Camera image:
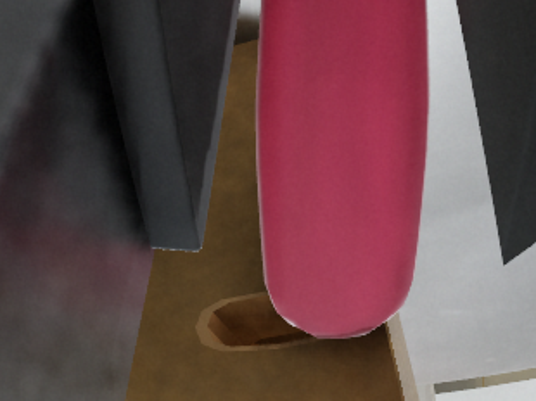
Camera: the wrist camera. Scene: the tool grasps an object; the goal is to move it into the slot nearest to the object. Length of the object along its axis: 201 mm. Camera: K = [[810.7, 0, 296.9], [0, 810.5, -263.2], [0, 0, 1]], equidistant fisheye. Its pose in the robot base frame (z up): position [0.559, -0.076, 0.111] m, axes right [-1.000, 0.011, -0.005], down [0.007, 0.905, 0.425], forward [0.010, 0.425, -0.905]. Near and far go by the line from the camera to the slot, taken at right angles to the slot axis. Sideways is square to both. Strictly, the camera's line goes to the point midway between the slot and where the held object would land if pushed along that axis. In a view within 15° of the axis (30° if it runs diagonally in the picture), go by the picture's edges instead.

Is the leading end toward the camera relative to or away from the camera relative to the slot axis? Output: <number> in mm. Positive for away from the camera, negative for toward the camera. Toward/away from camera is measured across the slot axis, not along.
-9.0

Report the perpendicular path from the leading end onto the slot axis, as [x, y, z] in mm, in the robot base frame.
[10.4, 2.8, -4.1]

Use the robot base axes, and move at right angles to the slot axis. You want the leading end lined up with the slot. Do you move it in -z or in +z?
-z

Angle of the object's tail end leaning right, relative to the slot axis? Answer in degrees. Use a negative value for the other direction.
17

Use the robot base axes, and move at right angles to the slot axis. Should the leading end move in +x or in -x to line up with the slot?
+x

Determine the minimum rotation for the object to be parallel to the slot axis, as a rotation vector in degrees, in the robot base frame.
[-9, -2, 15]

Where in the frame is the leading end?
[338, 326]

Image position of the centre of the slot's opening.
[275, 318]

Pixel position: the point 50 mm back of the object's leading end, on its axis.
[345, 84]

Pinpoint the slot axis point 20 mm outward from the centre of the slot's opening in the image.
[232, 264]

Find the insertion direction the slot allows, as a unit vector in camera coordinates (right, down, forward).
[0.27, 0.87, 0.41]

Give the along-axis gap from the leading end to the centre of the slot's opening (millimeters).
3.5 mm

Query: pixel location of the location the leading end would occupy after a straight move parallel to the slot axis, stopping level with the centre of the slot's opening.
[344, 334]

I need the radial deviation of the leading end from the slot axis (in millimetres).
11.5 mm
